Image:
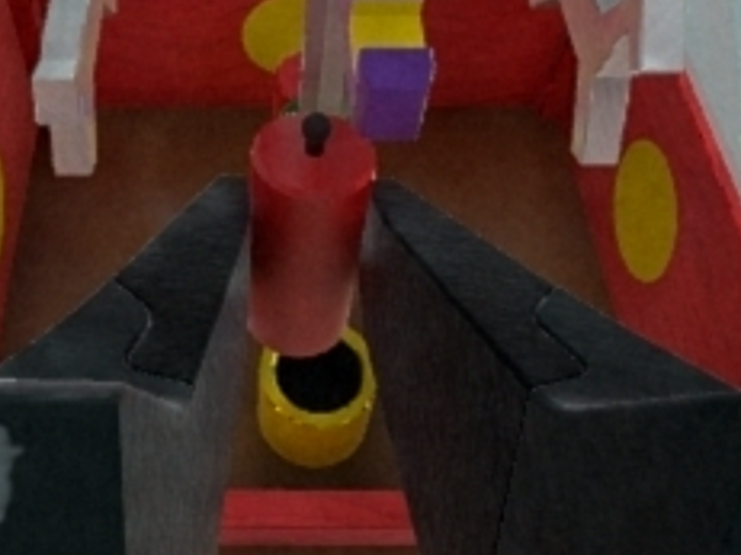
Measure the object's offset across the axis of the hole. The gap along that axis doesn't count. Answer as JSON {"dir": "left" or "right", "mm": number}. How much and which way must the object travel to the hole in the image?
{"dir": "right", "mm": 4.3}

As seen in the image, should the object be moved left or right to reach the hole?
Right

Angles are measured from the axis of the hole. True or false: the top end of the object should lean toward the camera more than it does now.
True

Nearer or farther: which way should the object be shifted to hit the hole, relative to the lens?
Farther

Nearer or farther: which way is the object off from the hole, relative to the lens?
Nearer
